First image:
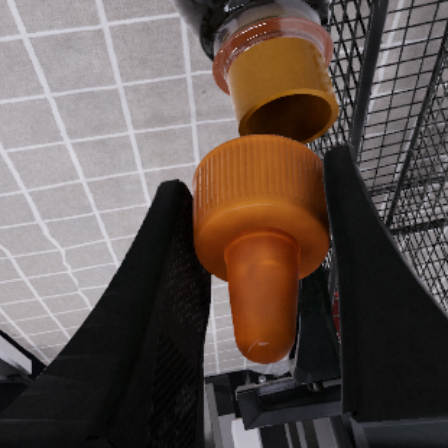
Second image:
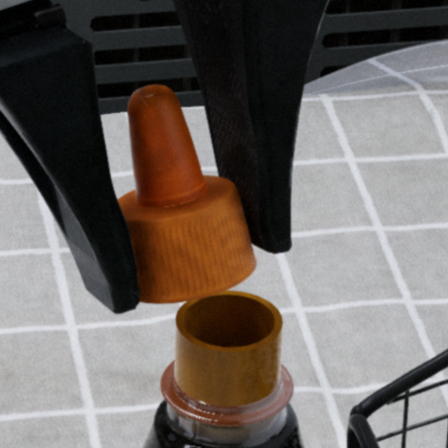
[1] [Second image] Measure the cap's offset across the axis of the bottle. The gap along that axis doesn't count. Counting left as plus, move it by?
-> -9 mm

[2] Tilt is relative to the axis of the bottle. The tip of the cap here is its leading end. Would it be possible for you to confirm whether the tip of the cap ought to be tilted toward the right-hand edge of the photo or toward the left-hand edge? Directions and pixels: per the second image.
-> It ought to be tilted toward the left-hand edge.

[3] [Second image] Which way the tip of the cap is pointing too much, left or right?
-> It points too much to the right.

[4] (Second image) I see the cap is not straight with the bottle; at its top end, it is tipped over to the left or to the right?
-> It is tipped to the left.

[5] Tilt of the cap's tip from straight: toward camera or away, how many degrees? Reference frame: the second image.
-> Toward, 13°

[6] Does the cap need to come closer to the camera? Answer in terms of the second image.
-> No.

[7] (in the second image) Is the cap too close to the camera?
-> Yes.

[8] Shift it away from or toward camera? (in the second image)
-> Away
